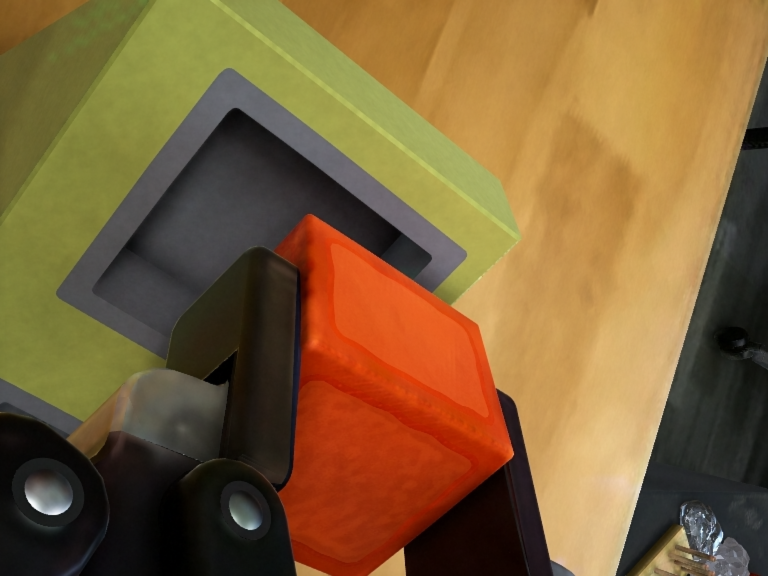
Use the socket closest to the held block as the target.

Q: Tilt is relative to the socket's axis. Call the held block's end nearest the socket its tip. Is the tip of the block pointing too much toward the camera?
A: Yes
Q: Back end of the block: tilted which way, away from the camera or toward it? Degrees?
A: Away from the camera, 6°
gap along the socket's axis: 7.7 mm
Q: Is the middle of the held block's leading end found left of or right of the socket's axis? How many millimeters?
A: 11.1 mm right
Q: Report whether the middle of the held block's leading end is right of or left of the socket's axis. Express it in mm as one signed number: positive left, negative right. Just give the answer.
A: -11.1
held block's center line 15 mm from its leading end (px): (331, 409)
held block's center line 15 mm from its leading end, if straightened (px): (325, 401)
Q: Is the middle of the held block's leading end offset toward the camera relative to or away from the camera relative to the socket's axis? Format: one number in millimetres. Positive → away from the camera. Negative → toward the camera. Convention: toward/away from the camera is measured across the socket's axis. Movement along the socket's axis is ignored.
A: 7.8
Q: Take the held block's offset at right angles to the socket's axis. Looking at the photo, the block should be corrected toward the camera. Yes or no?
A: Yes
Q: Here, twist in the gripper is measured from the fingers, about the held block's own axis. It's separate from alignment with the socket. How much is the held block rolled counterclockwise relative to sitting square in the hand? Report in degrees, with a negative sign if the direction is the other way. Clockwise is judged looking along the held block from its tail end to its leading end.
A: 2
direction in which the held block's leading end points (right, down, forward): [-0.11, -0.63, 0.77]
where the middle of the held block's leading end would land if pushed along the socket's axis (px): (326, 315)
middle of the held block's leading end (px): (325, 342)
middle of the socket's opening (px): (263, 273)
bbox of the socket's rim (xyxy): [87, 104, 439, 407]
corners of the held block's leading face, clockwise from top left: (308, 209), (483, 321), (339, 446), (166, 362)
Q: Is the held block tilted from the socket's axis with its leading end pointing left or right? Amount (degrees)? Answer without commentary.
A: 4 deg left
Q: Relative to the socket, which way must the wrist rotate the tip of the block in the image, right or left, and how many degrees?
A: Right, 4 degrees
